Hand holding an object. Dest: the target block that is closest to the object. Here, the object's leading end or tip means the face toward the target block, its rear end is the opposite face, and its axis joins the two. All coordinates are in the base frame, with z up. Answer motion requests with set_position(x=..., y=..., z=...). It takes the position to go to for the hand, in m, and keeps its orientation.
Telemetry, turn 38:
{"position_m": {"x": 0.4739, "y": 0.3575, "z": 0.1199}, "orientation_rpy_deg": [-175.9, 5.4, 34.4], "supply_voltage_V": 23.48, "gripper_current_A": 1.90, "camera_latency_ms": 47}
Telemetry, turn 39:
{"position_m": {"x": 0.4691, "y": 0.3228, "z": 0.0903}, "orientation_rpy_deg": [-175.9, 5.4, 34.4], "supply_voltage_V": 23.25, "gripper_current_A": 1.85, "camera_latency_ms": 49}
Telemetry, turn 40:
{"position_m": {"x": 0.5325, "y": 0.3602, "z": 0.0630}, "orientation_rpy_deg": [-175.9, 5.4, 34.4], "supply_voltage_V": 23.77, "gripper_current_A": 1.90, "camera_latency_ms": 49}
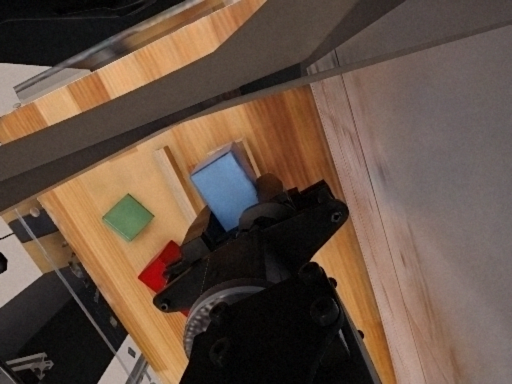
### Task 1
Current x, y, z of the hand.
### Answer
{"x": 0.5325, "y": 0.3602, "z": 0.0630}

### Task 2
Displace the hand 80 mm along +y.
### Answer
set_position(x=0.5325, y=0.4402, z=0.0630)

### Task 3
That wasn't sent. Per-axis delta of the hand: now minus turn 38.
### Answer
{"x": 0.0586, "y": 0.0027, "z": -0.0569}
